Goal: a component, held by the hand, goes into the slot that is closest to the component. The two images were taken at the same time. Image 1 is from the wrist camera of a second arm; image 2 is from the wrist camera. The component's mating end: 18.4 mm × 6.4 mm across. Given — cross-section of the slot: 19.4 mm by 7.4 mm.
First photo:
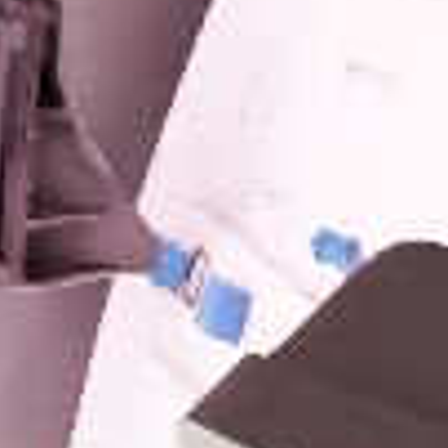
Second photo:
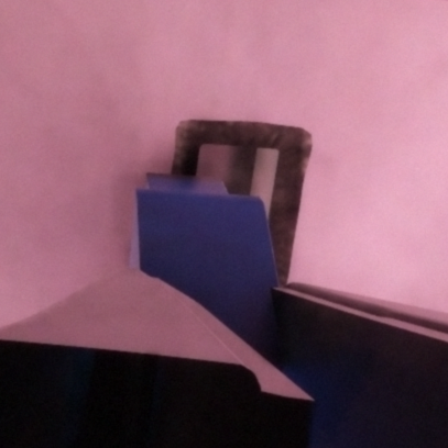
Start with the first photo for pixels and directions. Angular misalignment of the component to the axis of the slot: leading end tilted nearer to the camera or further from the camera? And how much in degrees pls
further, 1 degree

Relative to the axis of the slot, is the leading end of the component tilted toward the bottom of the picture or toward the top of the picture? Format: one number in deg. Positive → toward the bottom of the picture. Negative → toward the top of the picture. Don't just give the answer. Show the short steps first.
Leading end at (182, 273)
10 mm back along its center line: (165, 263)
If it were straight, that would be at (164, 266)
The difference has a component of 3.3 px toward the top of the picture
At about 2.56 px/mm, that's 3.3 / 2.56 = 1.3 mm
Its back end leans asin(1.3 / 10) = 7° that way, so its leading end points toward the bottom of the picture
So: 7

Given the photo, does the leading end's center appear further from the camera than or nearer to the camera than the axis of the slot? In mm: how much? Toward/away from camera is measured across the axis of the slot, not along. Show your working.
The first photo: leading end at (182, 273), slot at (195, 277)
The second photo: leading end at (173, 275), slot at (226, 244)
Let g be the gap along the axis, d the offset away from the first photo's camera, and s the offset downward in the first photo
s ≈ 0.7 mm
In the first photo it looks 5.7 mm out along the axis: 0.83 g + 0.56 d = 5.7
In the second photo it looks -5.2 mm across the axis (right is positive): -0.99 d - 0.16 s = -5.2
Solving: g = 3.4 mm, d = 5.1 mm
So: further, 5.1 mm
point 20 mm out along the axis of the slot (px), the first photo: (158, 261)
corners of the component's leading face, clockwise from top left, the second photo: (146, 172), (220, 177), (199, 372), (128, 368)
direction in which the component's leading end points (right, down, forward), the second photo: [-0.05, -0.24, 0.97]
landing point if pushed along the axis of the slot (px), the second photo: (170, 258)
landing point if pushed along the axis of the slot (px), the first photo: (188, 276)
